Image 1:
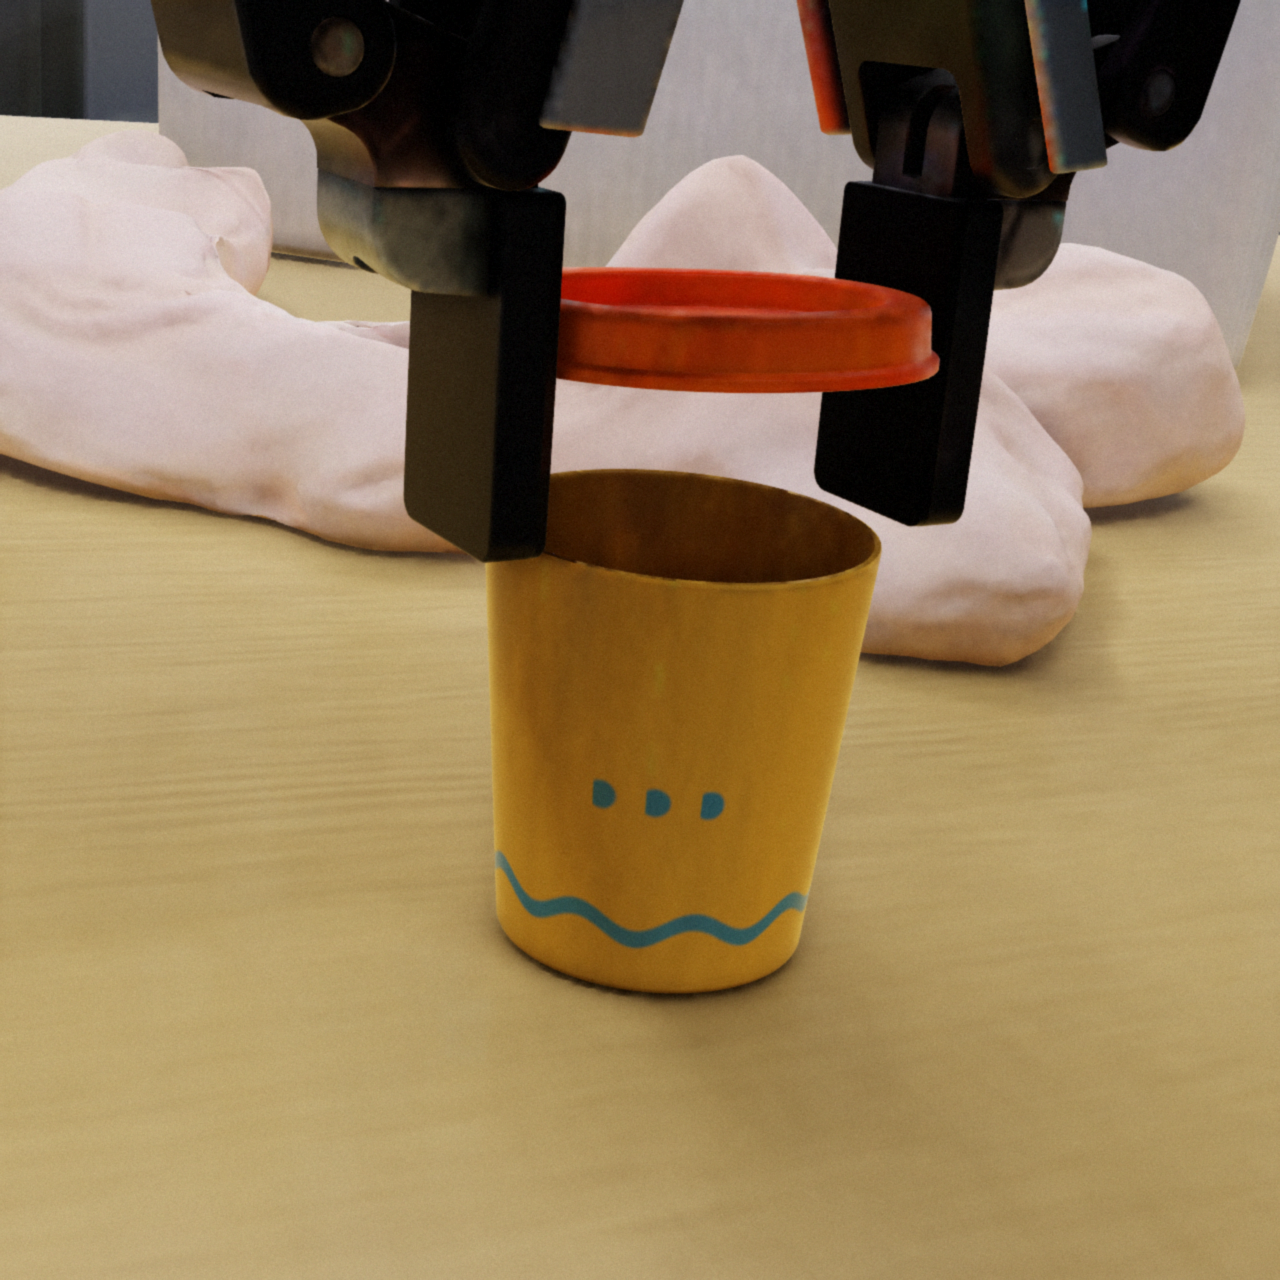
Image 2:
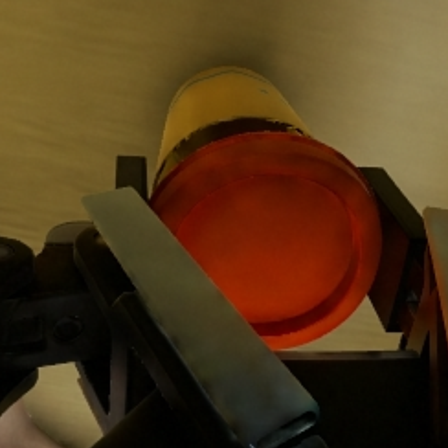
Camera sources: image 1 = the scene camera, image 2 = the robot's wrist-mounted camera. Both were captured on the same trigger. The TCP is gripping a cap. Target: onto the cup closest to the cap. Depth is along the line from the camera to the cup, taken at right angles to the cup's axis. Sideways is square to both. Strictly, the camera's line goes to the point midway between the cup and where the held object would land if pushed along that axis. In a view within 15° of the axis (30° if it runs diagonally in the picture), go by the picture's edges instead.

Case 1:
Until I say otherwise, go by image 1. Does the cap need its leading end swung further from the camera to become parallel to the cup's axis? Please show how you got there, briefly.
If it were straight, the cap would be seen about 78° from end-on
It's seen about 81° from end-on
Its tail end leans 81 - 78 = 3° further from the camera, so its leading end points nearer to the camera
=> Yes

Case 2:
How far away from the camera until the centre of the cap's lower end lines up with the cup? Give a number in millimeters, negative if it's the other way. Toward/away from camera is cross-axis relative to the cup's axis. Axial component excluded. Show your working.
Image 1: leading end at (700, 359), cup at (684, 522)
Image 2: leading end at (260, 242), cup at (248, 204)
Let g be the gap along the axis, d the offset away from image 1's camera, and s the offset to the right in image 1
s ≈ -0.1 mm
In image 1 it looks 18.4 mm out along the axis: 0.96 g + 0.28 d = 18.4
In image 2 it looks -0.2 mm across the axis (right is positive): -0.85 d - 0.53 s = -0.2
Solving: g = 19.1 mm, d = 0.3 mm
=> -0.3

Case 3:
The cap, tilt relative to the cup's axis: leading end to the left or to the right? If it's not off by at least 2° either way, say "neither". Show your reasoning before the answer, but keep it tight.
Leading end at (700, 359)
10 mm back along its center line: (703, 269)
If it were straight, that would be at (710, 270)
The difference has a component of 6.4 px to the left
At about 9.01 px/mm, that's 6.4 / 9.01 = 0.7 mm
Its tail end leans asin(0.7 / 10) = 4° that way, so its leading end points to the right
=> Right
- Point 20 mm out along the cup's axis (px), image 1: (702, 352)
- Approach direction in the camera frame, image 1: [-0.10, 0.93, 0.34]
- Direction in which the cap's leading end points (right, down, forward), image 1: [-0.03, 0.96, 0.29]
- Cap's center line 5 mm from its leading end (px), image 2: (265, 255)
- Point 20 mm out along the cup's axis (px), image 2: (262, 243)
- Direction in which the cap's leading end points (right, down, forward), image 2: [-0.03, -0.42, 0.91]
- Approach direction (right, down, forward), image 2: [0.00, -0.34, 0.94]
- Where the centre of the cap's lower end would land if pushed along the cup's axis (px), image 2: (247, 206)
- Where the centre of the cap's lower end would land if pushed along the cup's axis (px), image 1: (683, 521)
